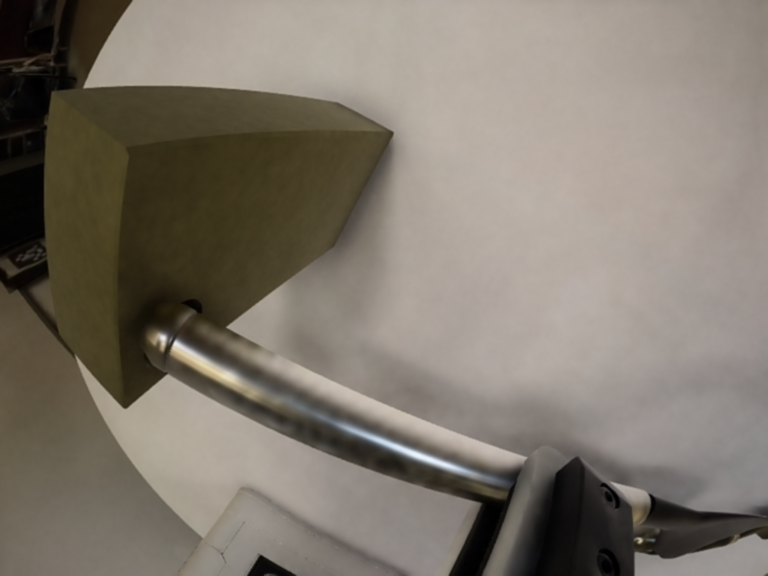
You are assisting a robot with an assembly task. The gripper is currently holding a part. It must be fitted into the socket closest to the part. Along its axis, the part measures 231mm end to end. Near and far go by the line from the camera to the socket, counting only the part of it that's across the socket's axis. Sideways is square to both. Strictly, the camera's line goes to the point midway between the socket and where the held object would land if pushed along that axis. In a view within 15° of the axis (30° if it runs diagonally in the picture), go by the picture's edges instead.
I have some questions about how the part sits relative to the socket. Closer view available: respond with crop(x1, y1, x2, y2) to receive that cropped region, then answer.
crop(0, 70, 420, 490)
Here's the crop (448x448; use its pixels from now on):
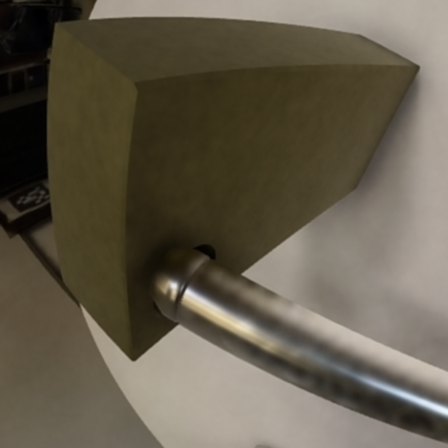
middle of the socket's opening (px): (186, 281)
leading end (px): (160, 268)
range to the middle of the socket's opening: 6.9 cm
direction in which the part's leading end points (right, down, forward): [-0.87, -0.48, -0.11]
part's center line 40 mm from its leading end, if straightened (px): (388, 436)
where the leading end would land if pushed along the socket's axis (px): (158, 267)
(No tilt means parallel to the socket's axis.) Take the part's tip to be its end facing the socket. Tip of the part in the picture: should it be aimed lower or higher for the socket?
higher
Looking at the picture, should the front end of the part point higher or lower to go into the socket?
higher
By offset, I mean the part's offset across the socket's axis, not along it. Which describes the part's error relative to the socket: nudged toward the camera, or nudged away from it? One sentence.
It's nudged toward the camera.
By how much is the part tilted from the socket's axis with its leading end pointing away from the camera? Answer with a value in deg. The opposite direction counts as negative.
-5.5
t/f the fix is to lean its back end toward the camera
true
